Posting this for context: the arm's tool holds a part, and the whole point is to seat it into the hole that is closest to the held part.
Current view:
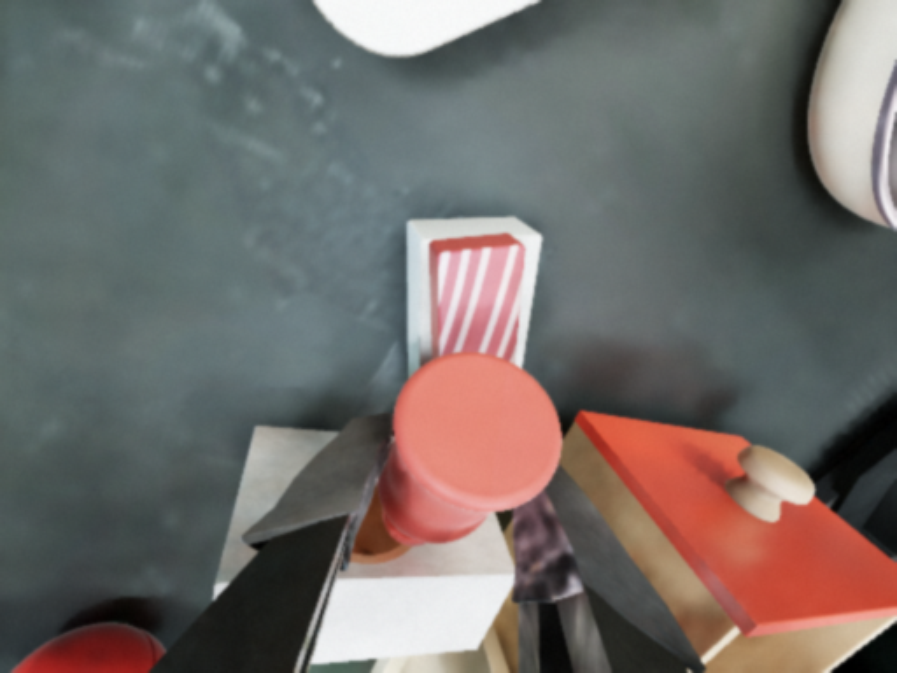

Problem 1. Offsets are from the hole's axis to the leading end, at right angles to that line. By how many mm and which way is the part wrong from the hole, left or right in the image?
14 mm right
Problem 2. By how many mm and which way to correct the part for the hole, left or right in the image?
14 mm left
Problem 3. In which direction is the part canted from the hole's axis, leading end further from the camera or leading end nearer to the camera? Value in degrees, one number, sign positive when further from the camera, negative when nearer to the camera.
27.9
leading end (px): (413,511)
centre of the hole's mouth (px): (367,512)
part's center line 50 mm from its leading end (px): (452,460)
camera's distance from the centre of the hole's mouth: 15.1 cm
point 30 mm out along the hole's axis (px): (388,442)
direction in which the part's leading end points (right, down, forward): [-0.24, 0.55, 0.80]
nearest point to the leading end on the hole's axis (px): (371,500)
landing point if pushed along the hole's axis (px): (409,524)
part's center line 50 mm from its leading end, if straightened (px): (460,383)
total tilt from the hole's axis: 28.0°
